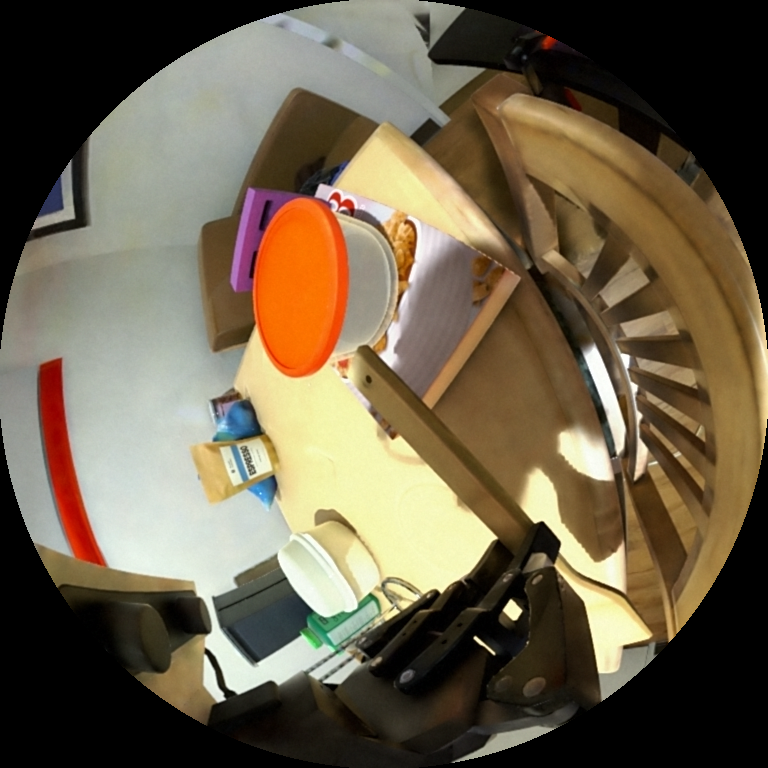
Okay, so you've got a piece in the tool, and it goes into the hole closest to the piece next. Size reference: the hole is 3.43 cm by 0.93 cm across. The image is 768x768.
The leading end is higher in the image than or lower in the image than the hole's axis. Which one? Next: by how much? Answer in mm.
Higher, 11 mm

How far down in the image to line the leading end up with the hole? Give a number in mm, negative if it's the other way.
11

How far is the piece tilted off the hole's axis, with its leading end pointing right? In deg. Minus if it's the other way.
-2

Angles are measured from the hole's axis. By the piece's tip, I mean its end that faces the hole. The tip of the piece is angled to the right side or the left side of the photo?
It is angled to the left side.

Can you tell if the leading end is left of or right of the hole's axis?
Right

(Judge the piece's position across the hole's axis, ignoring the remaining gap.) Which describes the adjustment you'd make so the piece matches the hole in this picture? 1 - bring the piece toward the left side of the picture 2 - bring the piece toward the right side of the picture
1

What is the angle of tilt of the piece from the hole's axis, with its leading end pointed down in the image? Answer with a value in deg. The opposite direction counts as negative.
-1

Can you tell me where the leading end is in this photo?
(355, 360)

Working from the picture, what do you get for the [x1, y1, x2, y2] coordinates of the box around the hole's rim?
[248, 250, 261, 278]

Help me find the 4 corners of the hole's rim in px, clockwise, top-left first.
(253, 250), (261, 250), (255, 278), (248, 278)

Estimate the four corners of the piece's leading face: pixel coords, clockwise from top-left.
(358, 344), (365, 342), (352, 374), (346, 376)

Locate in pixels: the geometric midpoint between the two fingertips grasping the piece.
(526, 540)

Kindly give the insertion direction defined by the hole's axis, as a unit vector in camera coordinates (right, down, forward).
[-0.61, -0.69, 0.39]

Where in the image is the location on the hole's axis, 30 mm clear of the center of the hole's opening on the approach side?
(262, 275)

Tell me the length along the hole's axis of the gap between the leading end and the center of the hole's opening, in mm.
187 mm

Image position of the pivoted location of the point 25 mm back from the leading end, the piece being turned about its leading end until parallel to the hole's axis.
(378, 387)

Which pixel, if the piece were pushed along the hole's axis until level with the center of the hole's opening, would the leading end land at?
(263, 251)
